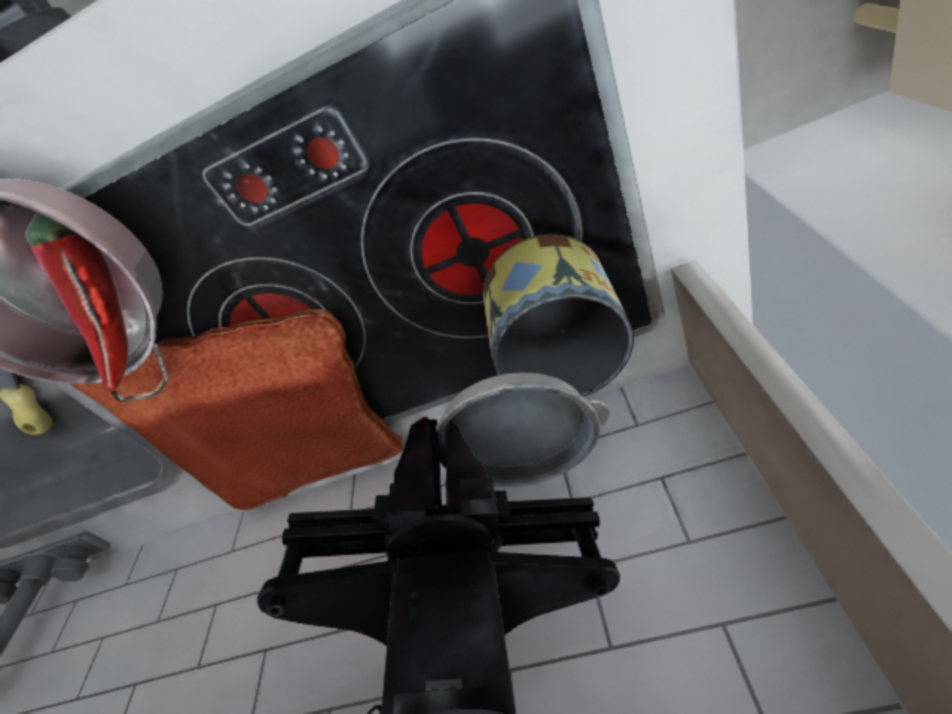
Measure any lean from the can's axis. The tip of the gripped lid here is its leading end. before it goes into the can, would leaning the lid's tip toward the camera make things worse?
yes
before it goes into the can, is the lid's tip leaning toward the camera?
yes
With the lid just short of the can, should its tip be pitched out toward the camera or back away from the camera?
Back away from the camera
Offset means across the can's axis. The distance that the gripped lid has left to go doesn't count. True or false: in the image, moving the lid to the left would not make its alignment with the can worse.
False
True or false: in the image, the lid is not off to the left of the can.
False
